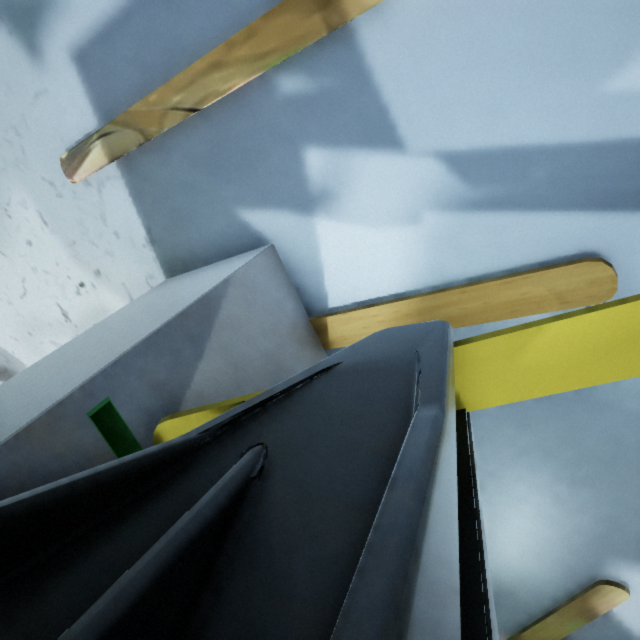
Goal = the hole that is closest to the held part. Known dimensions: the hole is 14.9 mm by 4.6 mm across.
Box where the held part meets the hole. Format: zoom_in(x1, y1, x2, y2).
zoom_in(30, 360, 230, 560)
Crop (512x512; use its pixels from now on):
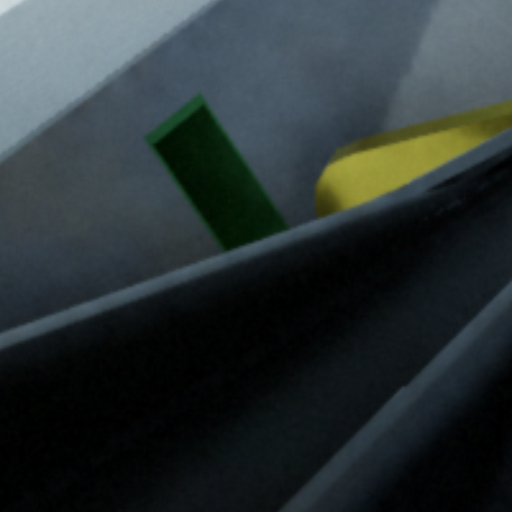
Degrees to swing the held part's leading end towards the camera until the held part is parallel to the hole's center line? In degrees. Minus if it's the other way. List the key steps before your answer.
Leading end at [328, 226]
10 mm back along its center line: [453, 197]
If it were straight, that would be at [420, 223]
The difference has a component of 40.5 px away from the camera
At about 11.2 px/mm, that's 40.5 / 11.2 = 3.6 mm
Its tail end leans asin(3.6 / 10) = 21° that way, so its leading end points towards the camera
=> -21
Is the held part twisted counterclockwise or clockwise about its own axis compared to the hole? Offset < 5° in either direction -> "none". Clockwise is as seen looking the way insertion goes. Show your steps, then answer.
Across its leading end, its midline runs from [301, 180] to [355, 270]
Matched to the hole, that would run from [303, 178] to [354, 272]
So it's rolled about 3° counterclockwise
=> none
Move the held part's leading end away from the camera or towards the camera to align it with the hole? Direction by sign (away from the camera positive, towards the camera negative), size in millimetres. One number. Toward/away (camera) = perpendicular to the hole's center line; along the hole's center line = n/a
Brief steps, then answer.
Leading end at [328, 226], hole at [235, 207]
Gap along the axis ≈ 3.7 mm
Pushed straight in, it lands at [297, 227]
Its miss has a component of 63.2 px away from the camera
Scale that way ≈ 12.16 px/mm
Offset = 63.2 / 12.16 = 5.2 mm
=> -5.2
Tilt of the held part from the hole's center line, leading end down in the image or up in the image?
Down
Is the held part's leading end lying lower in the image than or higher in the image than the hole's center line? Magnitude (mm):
1.6 mm lower
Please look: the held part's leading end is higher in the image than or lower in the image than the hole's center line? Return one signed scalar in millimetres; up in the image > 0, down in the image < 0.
-1.6
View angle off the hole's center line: 33°
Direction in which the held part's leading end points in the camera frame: [-0.95, 0.26, 0.20]
